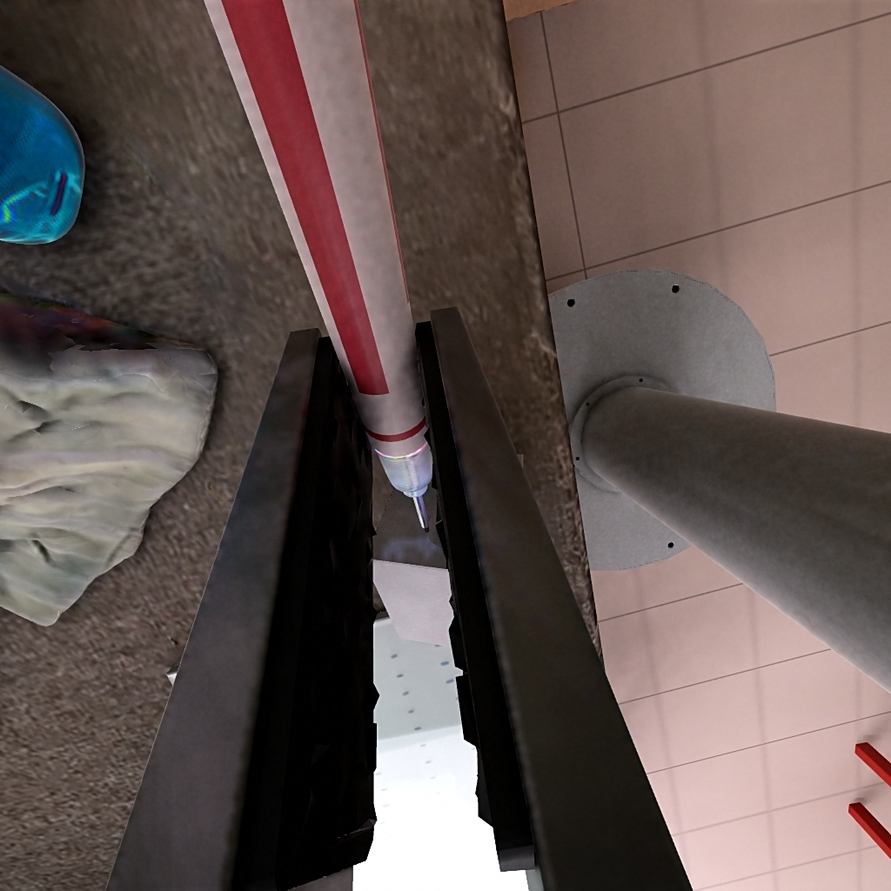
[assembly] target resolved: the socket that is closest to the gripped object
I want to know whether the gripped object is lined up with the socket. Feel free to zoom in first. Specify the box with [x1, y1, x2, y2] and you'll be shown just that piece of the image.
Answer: [300, 350, 510, 560]
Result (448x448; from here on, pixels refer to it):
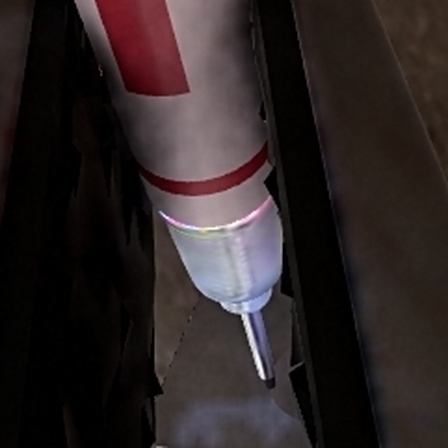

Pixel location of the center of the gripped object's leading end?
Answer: x=270, y=385

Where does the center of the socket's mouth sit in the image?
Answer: x=320, y=378

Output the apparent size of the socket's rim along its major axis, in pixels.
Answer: 103 px

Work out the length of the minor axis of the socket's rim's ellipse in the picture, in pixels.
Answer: 83 px

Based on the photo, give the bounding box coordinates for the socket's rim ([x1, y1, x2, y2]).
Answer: [269, 337, 372, 422]

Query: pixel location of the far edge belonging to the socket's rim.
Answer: x=310, y=339

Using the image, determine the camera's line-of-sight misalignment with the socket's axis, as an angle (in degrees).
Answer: 37.4°

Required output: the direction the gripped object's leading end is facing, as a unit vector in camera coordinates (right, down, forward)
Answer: [0.09, 0.63, 0.77]

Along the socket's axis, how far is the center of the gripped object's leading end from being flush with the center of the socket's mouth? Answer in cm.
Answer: 0.54 cm

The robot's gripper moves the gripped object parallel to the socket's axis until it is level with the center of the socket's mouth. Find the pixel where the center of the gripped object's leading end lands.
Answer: x=277, y=413

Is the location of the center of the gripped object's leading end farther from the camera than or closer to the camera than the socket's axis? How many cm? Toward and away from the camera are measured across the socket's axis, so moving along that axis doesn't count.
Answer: closer, 0.36 cm

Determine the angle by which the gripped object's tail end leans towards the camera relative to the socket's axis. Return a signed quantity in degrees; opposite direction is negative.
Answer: 9.9

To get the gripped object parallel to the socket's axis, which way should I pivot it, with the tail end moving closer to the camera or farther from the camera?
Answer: farther

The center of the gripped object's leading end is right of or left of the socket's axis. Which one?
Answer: left

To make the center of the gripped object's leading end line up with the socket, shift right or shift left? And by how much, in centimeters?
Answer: right, 0.58 cm
